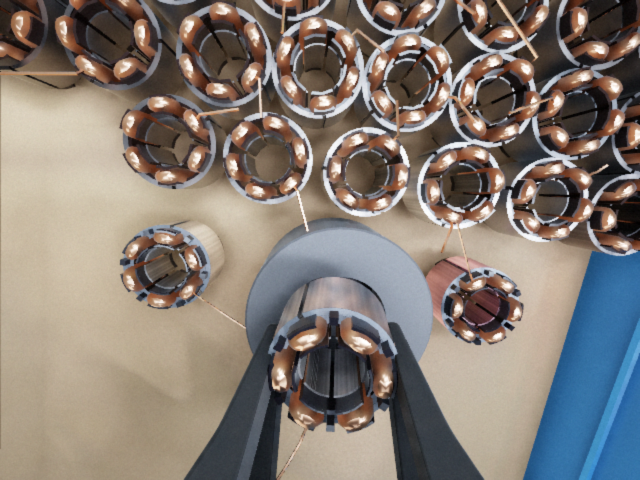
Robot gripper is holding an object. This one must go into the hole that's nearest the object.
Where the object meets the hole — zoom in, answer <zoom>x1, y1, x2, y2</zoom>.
<zoom>210, 220, 450, 460</zoom>
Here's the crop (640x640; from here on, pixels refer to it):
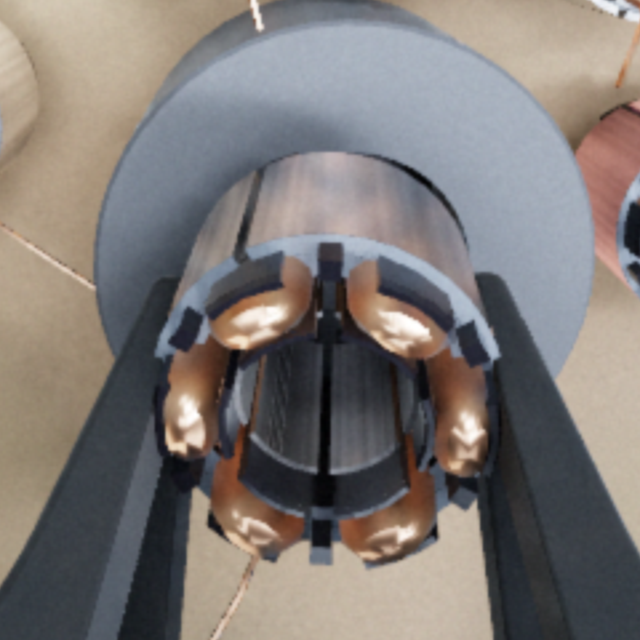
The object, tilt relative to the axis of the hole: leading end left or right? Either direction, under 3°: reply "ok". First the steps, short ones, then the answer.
Leading end at (330, 265)
30 mm back along its center line: (325, 407)
If it were straight, that would be at (356, 389)
The difference has a component of 34.1 px left
At about 9.68 px/mm, that's 34.1 / 9.68 = 3.5 mm
Its rear end leans asin(3.5 / 30) = 7° that way, so its leading end points right
Answer: right
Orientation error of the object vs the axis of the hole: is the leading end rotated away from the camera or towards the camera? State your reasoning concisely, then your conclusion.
Leading end at (330, 265)
30 mm back along its center line: (325, 407)
If it were straight, that would be at (356, 389)
The difference has a component of 11.9 px away from the camera
At about 8.82 px/mm, that's 11.9 / 8.82 = 1.3 mm
Its rear end leans asin(1.3 / 30) = 2° that way, so its leading end points towards the camera
Answer: towards
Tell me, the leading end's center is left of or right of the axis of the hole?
left
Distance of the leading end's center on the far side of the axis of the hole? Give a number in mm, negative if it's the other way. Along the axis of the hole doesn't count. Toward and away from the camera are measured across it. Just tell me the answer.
-7.2
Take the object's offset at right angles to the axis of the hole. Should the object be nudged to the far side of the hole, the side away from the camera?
Yes
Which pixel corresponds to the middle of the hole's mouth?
(348, 271)
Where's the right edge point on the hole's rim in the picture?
(467, 242)
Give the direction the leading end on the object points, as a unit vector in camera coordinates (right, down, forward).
[0.06, -0.24, 0.97]
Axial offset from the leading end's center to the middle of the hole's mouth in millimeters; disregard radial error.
12.1 mm
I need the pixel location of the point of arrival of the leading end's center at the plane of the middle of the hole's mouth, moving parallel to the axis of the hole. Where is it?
(323, 232)
